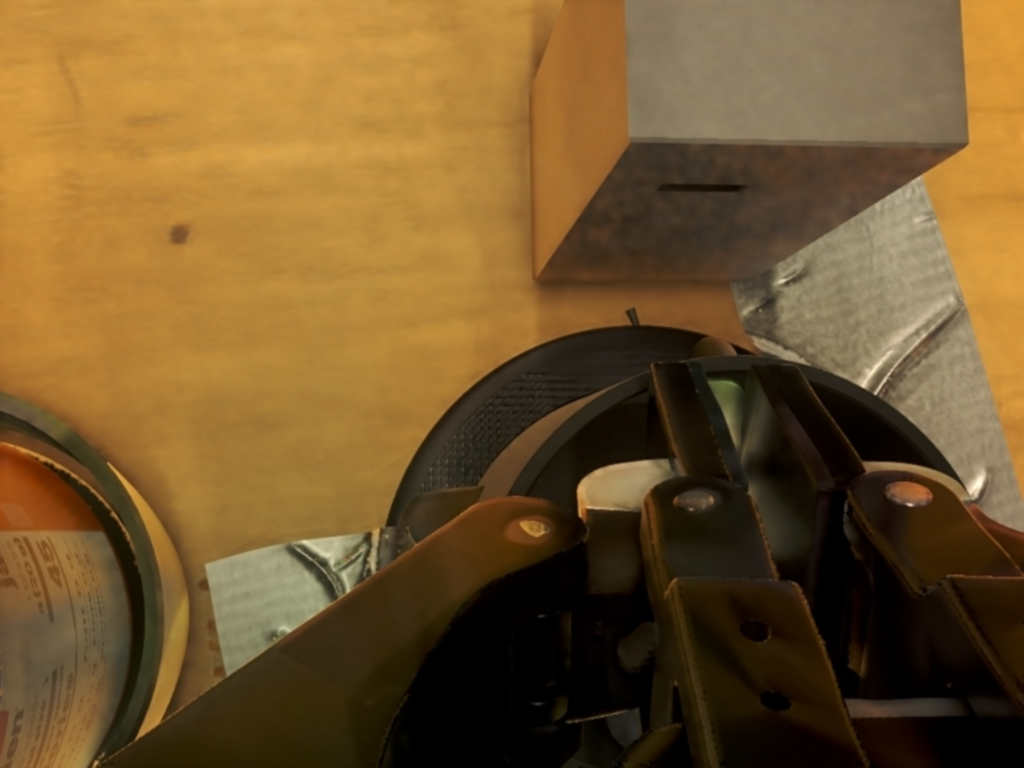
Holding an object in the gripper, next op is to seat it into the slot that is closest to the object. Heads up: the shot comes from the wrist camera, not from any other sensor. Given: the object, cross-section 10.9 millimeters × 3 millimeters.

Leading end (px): (712, 378)
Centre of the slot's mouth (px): (702, 188)
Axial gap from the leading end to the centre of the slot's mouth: 27.9 mm
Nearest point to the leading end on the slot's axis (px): (709, 376)
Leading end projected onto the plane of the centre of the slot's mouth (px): (706, 193)
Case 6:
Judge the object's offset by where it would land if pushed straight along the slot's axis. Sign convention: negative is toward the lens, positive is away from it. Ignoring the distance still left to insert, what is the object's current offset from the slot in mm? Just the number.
3.4
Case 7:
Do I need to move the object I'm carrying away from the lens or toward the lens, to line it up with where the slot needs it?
I need to move it toward the lens.
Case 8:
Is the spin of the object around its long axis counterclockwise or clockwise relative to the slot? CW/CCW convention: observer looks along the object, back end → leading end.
Counterclockwise
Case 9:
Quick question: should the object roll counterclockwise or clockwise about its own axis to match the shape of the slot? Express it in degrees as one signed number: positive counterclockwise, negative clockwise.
-14.3
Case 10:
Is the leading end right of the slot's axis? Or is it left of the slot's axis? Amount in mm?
Right, 0.5 mm
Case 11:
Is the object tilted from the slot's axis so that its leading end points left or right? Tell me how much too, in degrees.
Right, 0.4°
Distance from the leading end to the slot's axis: 3.5 mm
